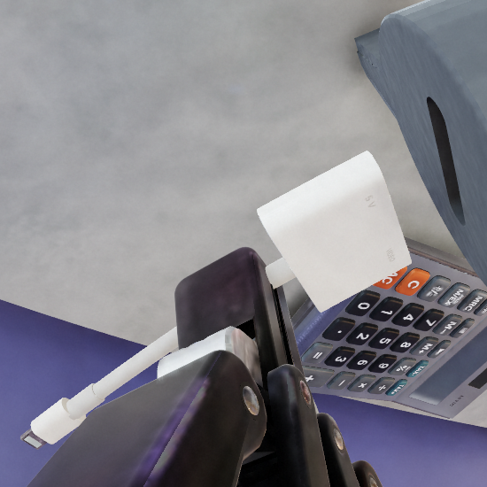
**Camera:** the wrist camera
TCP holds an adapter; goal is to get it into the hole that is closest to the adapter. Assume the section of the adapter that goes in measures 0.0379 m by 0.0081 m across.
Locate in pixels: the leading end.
(391, 211)

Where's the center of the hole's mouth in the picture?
(447, 166)

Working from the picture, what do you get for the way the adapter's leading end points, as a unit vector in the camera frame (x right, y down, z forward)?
[0.88, -0.48, 0.05]

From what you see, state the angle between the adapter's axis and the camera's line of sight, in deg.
82

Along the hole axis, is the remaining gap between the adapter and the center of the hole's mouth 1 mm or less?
no

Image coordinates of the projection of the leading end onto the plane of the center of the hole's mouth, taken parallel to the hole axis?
(452, 183)

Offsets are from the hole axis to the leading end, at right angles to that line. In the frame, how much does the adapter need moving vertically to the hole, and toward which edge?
3.9 mm, toward the top edge

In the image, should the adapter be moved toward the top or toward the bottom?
Top

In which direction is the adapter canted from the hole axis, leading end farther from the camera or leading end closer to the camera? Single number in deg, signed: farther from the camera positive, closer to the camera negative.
2

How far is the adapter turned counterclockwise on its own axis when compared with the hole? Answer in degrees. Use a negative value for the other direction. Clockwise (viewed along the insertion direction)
-3

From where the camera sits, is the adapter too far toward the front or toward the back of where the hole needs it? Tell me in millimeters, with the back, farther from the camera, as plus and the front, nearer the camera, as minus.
+2.2 mm

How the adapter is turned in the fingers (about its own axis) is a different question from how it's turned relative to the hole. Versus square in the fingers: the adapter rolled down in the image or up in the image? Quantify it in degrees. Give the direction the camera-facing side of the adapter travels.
4 degrees down

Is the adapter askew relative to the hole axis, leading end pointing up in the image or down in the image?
up

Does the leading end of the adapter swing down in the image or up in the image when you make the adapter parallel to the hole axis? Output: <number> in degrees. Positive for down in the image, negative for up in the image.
3
